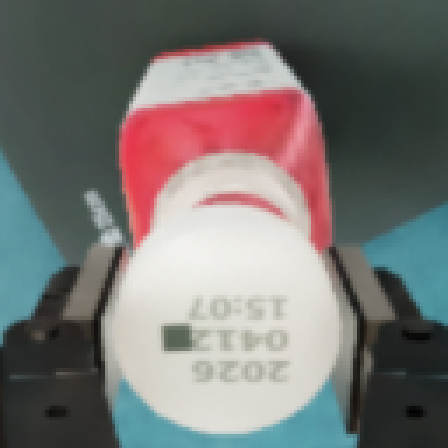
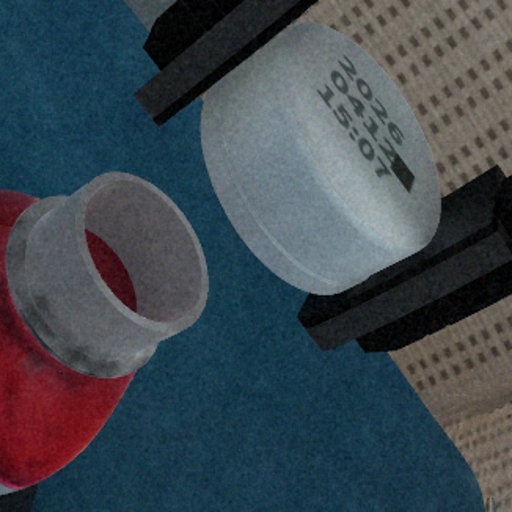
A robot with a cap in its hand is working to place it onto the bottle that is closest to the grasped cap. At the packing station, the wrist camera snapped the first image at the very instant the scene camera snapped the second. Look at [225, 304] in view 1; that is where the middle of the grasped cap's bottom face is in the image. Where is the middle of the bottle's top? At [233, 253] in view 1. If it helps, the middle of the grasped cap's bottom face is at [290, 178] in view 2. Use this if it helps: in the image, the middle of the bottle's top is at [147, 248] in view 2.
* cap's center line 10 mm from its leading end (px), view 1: [226, 323]
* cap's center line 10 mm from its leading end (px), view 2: [336, 149]
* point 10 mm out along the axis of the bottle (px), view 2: [184, 225]
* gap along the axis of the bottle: 34.4 mm
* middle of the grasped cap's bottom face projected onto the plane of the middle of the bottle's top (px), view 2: [148, 266]
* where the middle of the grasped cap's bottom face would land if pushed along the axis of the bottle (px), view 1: [223, 241]
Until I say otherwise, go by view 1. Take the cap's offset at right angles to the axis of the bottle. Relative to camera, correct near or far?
Far
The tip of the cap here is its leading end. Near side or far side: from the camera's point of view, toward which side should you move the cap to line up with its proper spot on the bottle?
Far side
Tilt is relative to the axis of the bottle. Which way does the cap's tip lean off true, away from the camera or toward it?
Away
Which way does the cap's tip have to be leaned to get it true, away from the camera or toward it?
Toward
